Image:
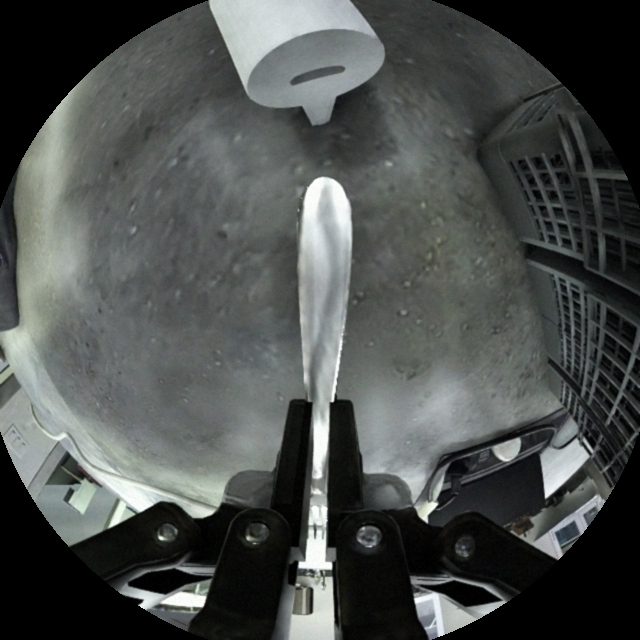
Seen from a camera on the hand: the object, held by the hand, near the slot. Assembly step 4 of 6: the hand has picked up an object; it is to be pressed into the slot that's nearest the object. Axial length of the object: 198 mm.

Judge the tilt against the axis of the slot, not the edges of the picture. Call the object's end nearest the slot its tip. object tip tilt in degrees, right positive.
20

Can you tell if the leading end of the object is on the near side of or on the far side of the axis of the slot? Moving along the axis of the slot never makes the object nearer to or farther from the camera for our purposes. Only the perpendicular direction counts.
near side

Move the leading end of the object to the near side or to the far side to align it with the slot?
far side

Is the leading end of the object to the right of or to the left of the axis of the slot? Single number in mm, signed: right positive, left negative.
-7.9

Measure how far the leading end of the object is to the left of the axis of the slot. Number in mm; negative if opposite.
7.9

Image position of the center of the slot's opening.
(317, 73)

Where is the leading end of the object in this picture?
(324, 177)

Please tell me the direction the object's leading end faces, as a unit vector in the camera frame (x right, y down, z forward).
[0.01, -0.90, -0.43]

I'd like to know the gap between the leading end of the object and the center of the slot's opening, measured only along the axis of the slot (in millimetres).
28.7 mm

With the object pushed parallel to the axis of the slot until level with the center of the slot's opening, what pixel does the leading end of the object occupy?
(282, 78)
